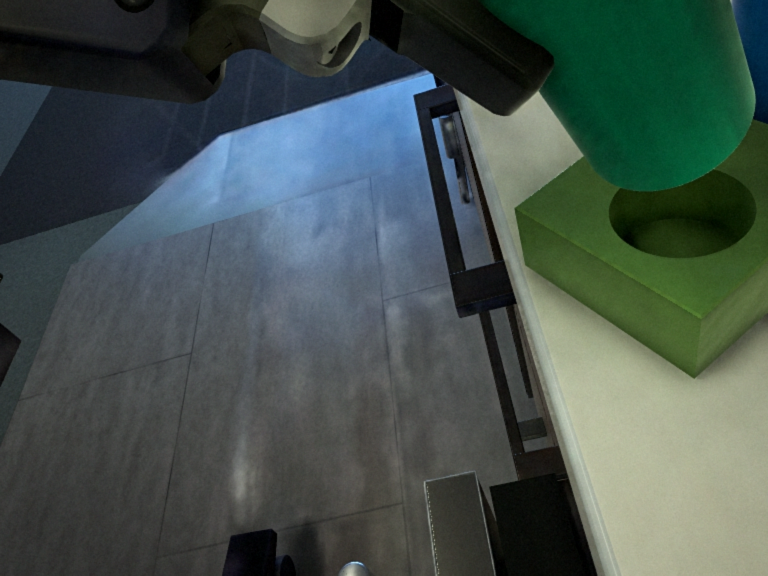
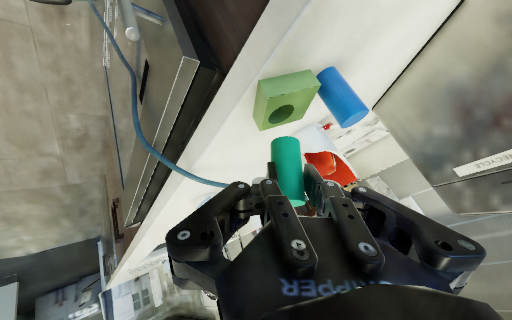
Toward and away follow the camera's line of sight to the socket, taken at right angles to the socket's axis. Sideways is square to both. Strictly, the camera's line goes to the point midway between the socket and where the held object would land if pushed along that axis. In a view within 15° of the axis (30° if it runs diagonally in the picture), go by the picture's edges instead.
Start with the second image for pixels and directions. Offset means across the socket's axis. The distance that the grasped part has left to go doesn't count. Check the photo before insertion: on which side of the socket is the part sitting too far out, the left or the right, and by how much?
The left, 10.8 mm
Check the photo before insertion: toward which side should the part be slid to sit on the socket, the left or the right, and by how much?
The right, 10.8 mm
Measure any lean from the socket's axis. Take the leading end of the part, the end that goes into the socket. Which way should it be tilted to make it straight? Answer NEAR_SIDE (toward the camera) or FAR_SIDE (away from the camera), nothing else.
NEAR_SIDE
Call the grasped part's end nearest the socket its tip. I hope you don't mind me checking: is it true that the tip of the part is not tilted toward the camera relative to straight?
Yes
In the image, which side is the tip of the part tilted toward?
Right
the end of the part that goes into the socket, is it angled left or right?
right
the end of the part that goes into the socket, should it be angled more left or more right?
left
